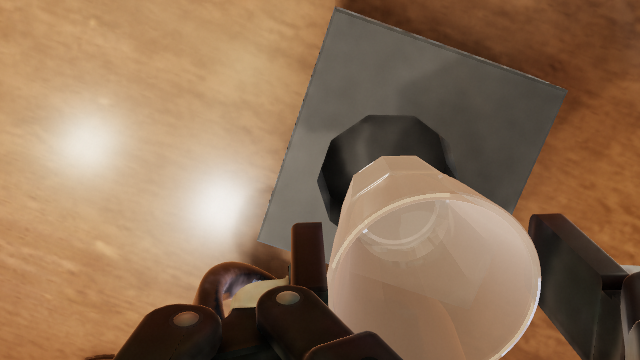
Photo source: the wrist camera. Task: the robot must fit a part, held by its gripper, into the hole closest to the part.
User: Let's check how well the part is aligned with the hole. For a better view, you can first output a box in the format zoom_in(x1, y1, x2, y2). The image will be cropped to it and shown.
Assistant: zoom_in(220, 60, 520, 360)
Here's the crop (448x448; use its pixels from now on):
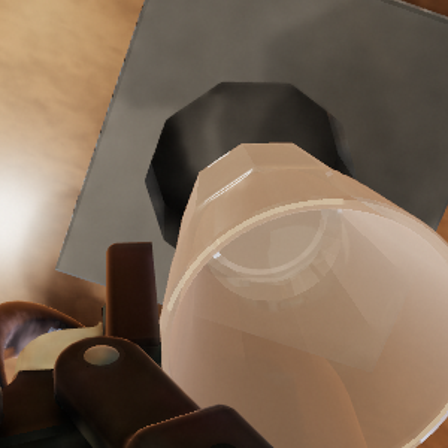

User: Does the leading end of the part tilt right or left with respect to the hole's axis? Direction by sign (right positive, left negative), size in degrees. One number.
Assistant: -3

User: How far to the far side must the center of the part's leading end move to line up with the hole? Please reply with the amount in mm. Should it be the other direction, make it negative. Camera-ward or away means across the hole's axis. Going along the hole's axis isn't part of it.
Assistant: -6.6

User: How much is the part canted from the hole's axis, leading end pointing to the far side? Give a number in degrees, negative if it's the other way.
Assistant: -5

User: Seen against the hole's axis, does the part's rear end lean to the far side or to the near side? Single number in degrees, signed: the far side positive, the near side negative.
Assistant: 5

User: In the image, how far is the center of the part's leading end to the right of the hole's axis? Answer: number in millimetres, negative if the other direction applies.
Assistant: 0.4

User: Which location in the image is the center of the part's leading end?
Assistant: [262, 214]

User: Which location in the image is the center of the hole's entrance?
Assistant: [251, 182]

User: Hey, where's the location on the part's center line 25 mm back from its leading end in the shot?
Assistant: [282, 261]

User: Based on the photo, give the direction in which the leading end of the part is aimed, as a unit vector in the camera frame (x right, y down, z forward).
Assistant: [-0.05, -0.34, 0.94]

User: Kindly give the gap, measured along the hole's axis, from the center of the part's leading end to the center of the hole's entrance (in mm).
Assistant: 4.0 mm

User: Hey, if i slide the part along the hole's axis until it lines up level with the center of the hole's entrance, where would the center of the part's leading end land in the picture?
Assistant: [260, 209]

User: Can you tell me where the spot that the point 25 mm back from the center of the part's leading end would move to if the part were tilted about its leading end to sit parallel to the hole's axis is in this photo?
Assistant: [274, 253]

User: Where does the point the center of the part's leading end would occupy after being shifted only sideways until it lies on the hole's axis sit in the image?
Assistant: [252, 187]
